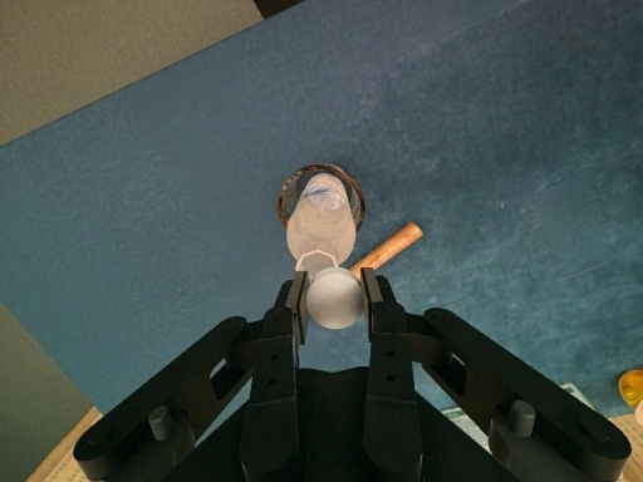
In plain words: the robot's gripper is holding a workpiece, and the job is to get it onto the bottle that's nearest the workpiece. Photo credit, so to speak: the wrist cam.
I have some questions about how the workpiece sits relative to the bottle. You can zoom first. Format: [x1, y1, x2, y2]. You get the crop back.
[290, 220, 420, 350]
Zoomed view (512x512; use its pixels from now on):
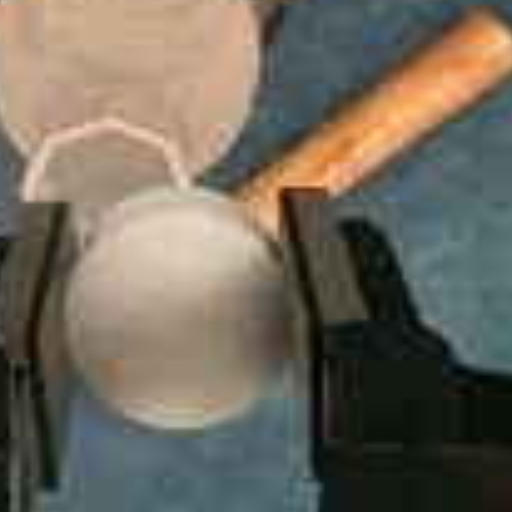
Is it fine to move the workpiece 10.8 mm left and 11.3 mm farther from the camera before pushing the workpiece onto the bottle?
No. That move goes the wrong way. Swing the workpiece's rear end 2° right and 15° farther from the camera, pivoting on its leading end. Shift the workpiece 10.8 mm left and 11.3 mm closer to the camera. Then push it straight on.
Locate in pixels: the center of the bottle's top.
(107, 196)
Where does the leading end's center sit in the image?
(179, 289)
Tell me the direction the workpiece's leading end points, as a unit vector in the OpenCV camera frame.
[0.06, -0.11, 0.99]
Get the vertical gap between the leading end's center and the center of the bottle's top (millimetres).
6.4 mm
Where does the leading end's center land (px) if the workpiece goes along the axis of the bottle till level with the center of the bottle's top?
(179, 266)
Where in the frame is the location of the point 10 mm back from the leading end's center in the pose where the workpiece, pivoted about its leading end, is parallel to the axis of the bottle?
(180, 329)
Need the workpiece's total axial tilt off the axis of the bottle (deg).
15°
